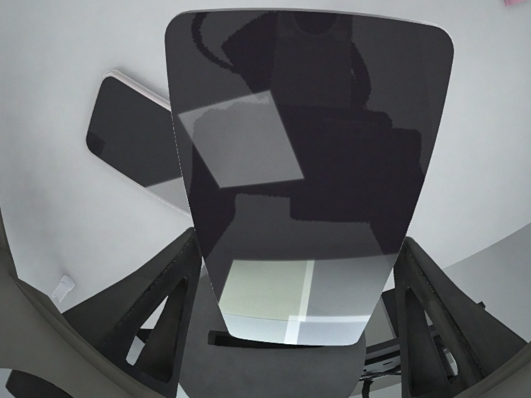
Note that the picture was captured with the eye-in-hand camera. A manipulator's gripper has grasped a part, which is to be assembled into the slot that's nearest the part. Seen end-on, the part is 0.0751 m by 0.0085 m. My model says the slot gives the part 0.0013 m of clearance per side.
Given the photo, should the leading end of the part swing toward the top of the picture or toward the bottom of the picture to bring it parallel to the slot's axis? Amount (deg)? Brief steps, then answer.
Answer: Leading end at (293, 338)
50 mm back along its center line: (295, 298)
If it were straight, that would be at (294, 321)
The difference has a component of 23.3 px toward the top of the picture
At about 2.01 px/mm, that's 23.3 / 2.01 = 11.6 mm
Its tail end leans asin(11.6 / 50) = 13° that way, so its leading end points toward the bottom of the picture
Answer: 13° up
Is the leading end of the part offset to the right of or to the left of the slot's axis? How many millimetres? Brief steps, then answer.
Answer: Leading end at (293, 338), slot at (264, 341)
Gap along the axis ≈ 20.5 mm
Pushed straight in, it lands at (293, 342)
Its miss has a component of 28.2 px right
Scale that way ≈ 1.52 px/mm
Offset = 28.2 / 1.52 = 18.6 mm
Answer: 18.6 mm right
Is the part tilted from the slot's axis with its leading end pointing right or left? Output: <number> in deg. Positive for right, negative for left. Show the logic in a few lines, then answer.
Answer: Leading end at (293, 338)
50 mm back along its center line: (295, 298)
If it were straight, that would be at (294, 321)
The difference has a component of 0.6 px right
At about 2.23 px/mm, that's 0.6 / 2.23 = 0.3 mm
Its tail end leans asin(0.3 / 50) = 0° that way
Answer: 0
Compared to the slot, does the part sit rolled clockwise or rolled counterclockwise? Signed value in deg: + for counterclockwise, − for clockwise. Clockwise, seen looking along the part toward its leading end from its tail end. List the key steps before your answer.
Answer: Across its leading end, its midline runs from (236, 331) to (351, 339)
Matched to the slot, that would run from (235, 336) to (350, 334)
So it's rolled about 6° clockwise
Answer: -6
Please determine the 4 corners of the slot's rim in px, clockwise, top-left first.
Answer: (208, 329), (323, 332), (324, 347), (207, 344)
